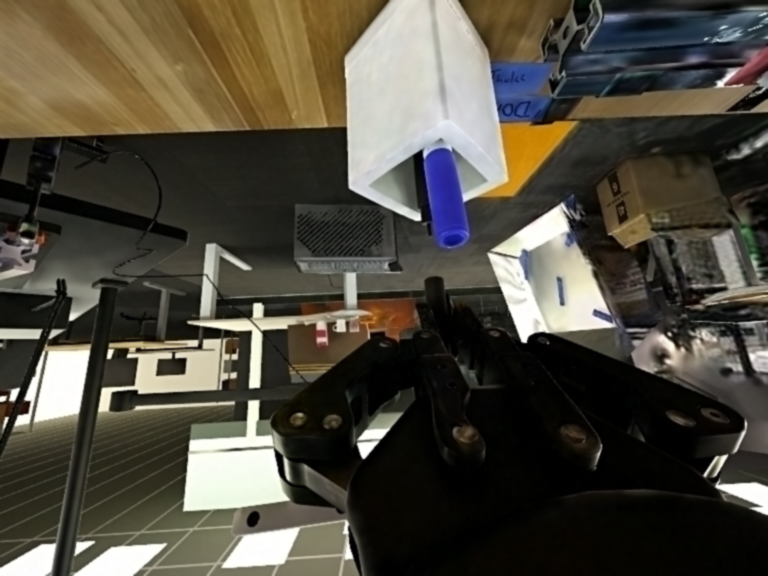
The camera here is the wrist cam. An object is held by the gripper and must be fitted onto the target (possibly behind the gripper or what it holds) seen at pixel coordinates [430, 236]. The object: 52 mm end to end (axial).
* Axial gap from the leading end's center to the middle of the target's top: 30.1 mm
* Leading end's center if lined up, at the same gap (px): [434, 280]
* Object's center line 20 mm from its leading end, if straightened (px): [436, 311]
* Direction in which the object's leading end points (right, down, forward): [-0.02, -0.92, 0.39]
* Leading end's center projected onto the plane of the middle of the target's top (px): [429, 236]
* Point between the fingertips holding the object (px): [437, 317]
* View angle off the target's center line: 68°
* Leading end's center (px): [433, 280]

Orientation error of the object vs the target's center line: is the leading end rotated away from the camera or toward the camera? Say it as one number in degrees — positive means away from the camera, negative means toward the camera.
10
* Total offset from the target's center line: 0.2 mm
